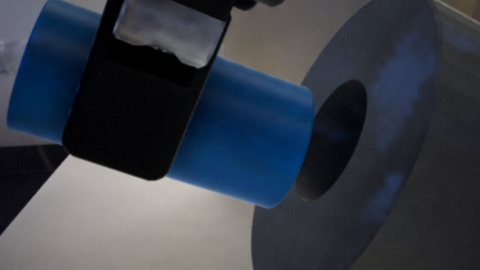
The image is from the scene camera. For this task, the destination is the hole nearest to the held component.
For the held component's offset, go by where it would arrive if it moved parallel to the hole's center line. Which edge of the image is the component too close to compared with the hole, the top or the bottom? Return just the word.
bottom
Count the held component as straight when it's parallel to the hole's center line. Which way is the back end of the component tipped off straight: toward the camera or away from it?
The back end is tipped away from the camera.
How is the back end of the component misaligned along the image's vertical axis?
Tilted down
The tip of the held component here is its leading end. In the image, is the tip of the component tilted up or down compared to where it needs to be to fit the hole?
up
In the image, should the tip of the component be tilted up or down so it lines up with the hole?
down
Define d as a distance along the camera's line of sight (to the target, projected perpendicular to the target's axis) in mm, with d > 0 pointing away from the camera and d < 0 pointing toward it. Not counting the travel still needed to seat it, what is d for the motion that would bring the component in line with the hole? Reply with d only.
19
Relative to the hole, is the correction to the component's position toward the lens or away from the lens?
Away from the lens
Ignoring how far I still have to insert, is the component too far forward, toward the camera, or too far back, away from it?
It's too far forward.
